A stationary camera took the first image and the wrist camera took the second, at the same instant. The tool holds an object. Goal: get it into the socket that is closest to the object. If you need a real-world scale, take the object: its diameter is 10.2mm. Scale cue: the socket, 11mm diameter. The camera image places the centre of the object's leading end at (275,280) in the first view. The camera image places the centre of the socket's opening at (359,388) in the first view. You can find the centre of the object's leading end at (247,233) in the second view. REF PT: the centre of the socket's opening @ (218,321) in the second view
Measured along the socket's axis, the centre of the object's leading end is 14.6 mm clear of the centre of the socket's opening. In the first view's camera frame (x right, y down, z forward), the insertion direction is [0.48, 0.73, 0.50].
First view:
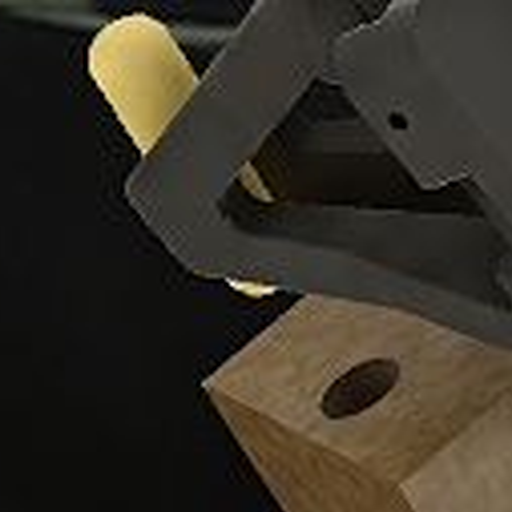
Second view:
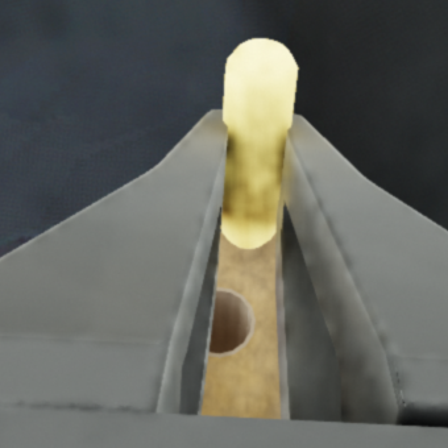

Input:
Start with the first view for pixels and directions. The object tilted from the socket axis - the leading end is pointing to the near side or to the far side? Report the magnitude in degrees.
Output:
near side, 1°
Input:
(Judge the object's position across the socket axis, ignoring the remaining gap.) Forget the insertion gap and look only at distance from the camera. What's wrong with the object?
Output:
Too far from the camera.
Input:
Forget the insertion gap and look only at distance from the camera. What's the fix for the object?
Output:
Move it toward the camera.
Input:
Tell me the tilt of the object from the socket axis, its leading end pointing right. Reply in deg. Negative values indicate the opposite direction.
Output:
0
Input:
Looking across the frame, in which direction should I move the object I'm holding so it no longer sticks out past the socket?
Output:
To the right.
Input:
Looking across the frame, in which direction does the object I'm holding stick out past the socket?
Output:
To the left.
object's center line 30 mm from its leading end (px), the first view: (153,90)
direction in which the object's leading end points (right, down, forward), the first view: [0.48, 0.73, 0.49]
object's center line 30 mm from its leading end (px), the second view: (259,100)
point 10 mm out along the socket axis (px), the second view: (219,284)
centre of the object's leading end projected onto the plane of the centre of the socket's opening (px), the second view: (243,287)
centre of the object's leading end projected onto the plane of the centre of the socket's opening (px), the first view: (333,370)
